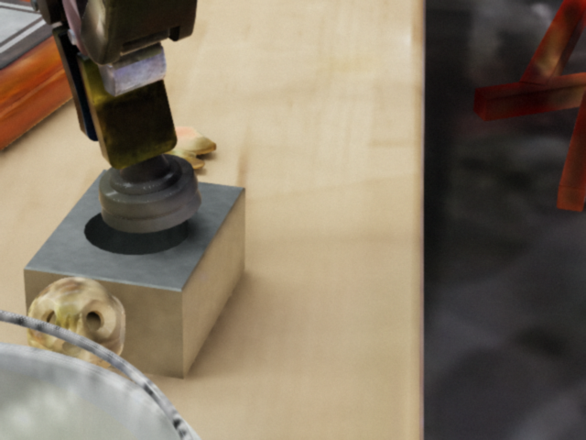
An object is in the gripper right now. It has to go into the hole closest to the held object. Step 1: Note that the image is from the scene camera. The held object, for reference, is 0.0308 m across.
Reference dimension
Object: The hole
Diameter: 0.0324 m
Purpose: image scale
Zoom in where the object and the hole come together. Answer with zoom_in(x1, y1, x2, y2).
zoom_in(20, 110, 240, 330)
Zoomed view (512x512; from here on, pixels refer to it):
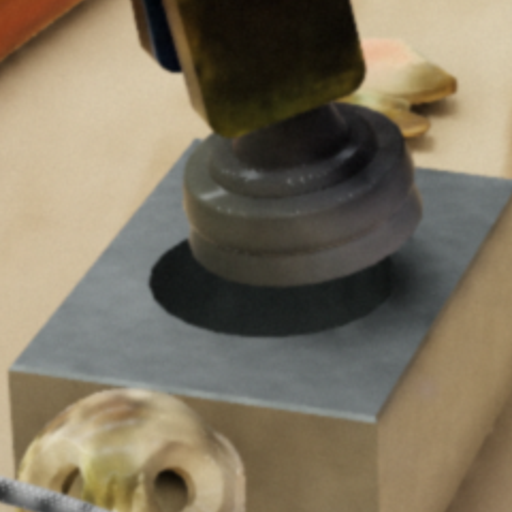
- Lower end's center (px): [306, 222]
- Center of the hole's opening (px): [273, 277]
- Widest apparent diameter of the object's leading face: 238 px
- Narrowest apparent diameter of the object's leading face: 121 px
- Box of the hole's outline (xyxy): [148, 220, 396, 337]
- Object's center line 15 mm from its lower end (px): [287, 123]
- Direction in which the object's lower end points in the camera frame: [0.11, 0.84, 0.53]
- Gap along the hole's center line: 7.4 mm
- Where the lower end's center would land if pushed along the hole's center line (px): [307, 272]
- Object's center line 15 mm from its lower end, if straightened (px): [303, 119]
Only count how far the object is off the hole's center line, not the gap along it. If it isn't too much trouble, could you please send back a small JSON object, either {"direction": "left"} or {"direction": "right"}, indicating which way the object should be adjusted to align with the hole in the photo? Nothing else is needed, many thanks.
{"direction": "left"}
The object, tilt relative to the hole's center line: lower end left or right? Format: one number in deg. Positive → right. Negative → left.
8.1
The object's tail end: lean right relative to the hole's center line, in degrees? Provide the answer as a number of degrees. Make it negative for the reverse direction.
-8.1
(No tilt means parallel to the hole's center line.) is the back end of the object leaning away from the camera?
no
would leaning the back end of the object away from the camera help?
yes
